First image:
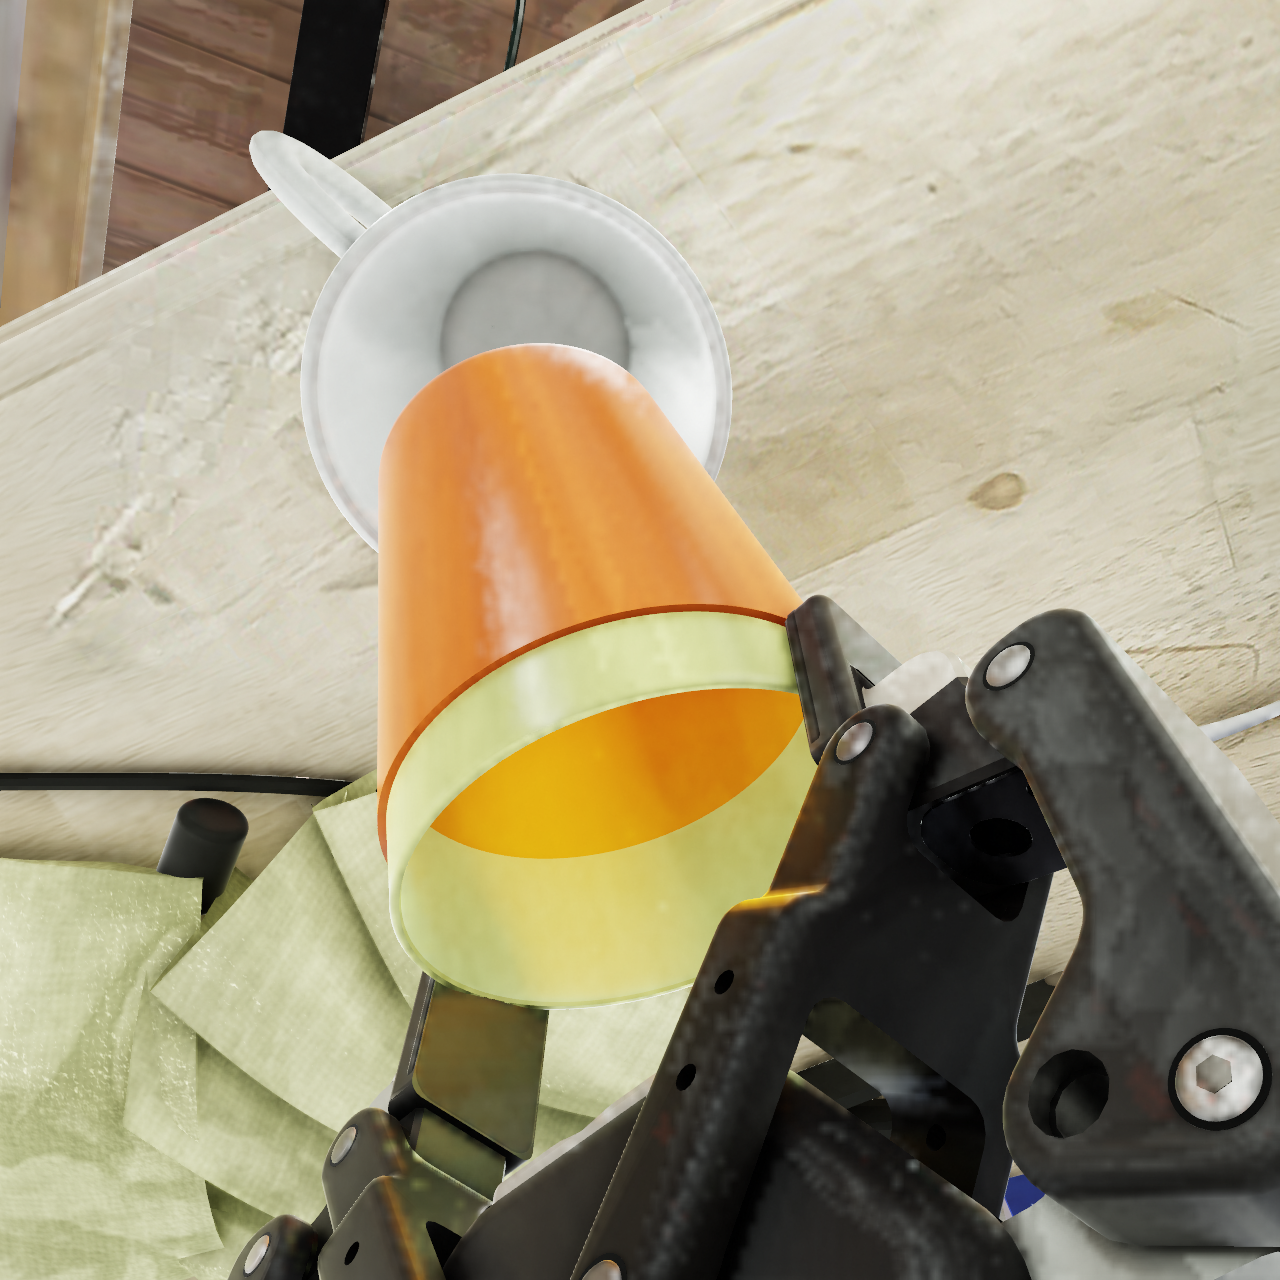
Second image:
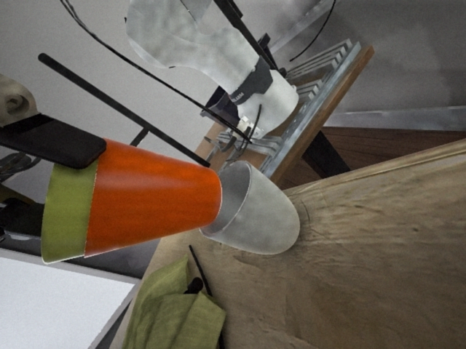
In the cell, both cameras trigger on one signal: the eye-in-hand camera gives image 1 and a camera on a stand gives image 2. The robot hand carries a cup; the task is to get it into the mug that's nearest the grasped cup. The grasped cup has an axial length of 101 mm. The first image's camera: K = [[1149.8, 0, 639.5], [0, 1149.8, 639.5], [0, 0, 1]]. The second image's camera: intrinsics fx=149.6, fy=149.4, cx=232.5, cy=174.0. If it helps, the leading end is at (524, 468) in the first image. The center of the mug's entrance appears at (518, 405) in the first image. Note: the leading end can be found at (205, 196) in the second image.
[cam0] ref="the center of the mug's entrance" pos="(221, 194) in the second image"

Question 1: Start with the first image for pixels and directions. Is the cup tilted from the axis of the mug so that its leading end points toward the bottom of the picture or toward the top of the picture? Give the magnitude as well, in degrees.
23 degrees up
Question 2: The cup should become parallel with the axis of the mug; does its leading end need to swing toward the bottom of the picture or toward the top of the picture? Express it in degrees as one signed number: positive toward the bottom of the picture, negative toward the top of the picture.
23
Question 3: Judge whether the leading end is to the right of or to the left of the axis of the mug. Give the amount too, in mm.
1.7 mm right
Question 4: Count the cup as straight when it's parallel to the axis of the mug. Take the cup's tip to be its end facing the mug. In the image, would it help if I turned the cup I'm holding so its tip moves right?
Yes
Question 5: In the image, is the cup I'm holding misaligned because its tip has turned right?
No
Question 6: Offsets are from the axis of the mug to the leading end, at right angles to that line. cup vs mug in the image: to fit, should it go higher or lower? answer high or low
high
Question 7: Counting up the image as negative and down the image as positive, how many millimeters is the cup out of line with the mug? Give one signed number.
+10.0 mm
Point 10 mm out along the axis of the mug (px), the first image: (516, 413)
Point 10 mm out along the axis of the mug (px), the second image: (214, 190)
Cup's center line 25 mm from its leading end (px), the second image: (183, 195)
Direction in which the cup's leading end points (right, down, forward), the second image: [0.75, 0.11, 0.66]
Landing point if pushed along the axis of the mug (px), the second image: (218, 202)
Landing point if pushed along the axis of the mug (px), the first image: (528, 451)
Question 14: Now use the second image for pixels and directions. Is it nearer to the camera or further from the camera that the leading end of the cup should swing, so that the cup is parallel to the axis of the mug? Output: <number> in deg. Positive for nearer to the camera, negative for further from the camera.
14
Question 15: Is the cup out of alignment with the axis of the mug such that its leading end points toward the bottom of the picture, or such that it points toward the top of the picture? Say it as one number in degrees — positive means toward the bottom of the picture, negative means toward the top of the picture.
-23
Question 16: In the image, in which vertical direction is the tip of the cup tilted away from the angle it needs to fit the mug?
Up
